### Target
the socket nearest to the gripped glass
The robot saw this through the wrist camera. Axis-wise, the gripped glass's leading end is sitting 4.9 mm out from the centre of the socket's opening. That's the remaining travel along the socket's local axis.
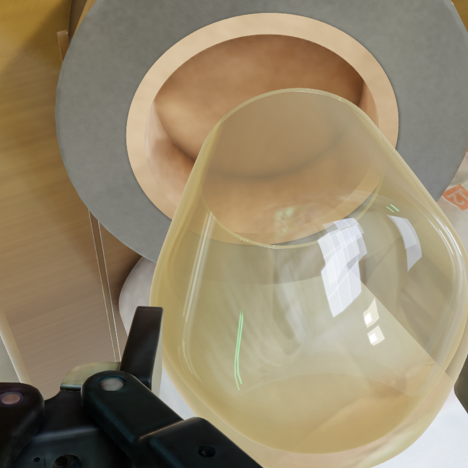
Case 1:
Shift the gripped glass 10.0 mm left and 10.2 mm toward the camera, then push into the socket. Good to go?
No. Tilt the gripped glass's tail end 4° away from the camera, pivoting on its leading end. Then make that move, and push it straight in.
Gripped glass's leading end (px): [288, 175]
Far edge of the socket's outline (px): [267, 232]
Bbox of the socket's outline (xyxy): [144, 34, 378, 232]
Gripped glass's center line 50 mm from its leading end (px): [300, 264]
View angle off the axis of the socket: 35°
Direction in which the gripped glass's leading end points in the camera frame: [0.05, -0.69, 0.73]
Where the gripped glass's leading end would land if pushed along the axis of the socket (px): [288, 167]
